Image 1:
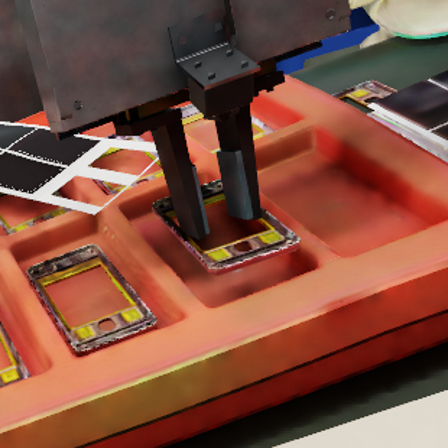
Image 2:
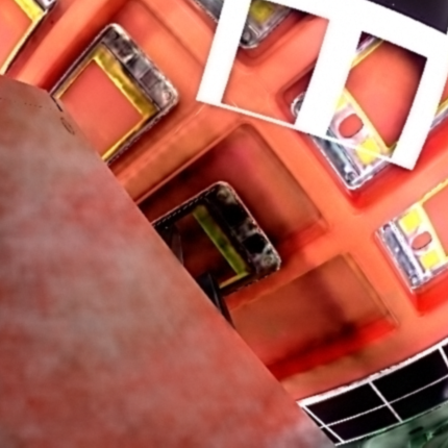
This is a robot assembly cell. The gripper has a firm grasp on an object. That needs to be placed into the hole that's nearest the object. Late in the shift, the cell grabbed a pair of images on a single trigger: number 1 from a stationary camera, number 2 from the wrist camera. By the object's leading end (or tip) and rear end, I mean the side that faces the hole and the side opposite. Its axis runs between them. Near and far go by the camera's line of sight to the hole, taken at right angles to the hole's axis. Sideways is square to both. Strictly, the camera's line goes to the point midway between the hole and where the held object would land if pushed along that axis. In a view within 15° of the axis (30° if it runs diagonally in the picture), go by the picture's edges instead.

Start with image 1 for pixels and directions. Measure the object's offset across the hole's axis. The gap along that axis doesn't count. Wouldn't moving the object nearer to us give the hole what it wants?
No

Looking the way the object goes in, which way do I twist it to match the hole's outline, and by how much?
Counterclockwise, 5°

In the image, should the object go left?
Yes

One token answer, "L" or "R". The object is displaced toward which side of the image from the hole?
R

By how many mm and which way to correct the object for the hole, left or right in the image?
6.7 mm left

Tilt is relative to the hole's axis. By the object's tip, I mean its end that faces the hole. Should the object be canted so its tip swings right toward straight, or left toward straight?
Left

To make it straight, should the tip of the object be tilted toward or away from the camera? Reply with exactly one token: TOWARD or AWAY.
AWAY

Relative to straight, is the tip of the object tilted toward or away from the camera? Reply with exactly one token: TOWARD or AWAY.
TOWARD
